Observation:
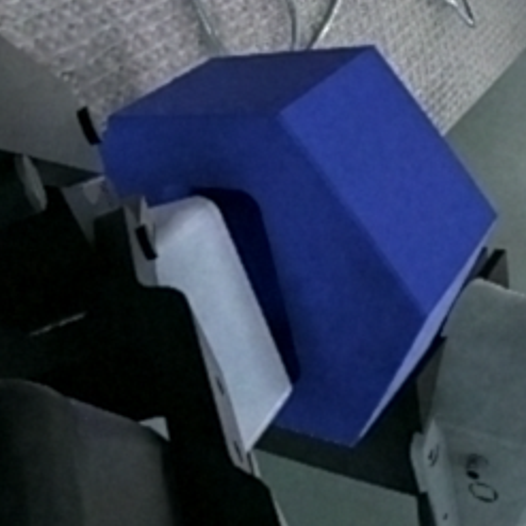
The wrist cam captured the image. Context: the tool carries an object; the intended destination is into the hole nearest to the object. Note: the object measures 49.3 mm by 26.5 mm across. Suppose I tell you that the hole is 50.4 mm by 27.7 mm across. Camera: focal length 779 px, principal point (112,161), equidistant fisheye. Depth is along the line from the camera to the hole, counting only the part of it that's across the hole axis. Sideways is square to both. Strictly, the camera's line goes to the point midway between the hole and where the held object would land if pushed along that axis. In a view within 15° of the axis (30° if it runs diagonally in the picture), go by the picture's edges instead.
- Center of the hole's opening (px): (232,287)
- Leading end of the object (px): (205,308)
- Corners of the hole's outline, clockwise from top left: (157,184), (255,190), (304,386), (213,363)
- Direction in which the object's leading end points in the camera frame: [0.57, -0.36, 0.74]
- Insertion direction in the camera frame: [0.68, -0.42, 0.60]
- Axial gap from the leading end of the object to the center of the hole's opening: 11.4 mm
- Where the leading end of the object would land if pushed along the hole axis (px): (236,281)
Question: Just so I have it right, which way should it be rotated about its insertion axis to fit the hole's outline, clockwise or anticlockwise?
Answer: Clockwise
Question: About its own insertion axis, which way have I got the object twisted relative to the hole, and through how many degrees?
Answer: Counterclockwise, through 11.5 degrees.
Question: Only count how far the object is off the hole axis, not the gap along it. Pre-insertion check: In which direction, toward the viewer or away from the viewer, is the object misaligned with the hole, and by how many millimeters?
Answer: Toward the viewer, 2.6 mm
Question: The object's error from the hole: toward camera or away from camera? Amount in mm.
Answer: Toward camera, 2.6 mm.
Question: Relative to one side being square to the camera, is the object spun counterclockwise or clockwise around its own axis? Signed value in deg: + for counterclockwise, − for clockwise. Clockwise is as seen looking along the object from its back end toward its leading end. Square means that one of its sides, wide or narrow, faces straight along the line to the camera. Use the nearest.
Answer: -29.0
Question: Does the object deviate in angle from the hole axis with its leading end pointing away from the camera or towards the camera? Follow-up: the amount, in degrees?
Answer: 10.5 deg away
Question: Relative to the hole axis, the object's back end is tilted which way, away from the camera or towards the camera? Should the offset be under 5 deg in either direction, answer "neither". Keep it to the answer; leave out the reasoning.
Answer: Towards
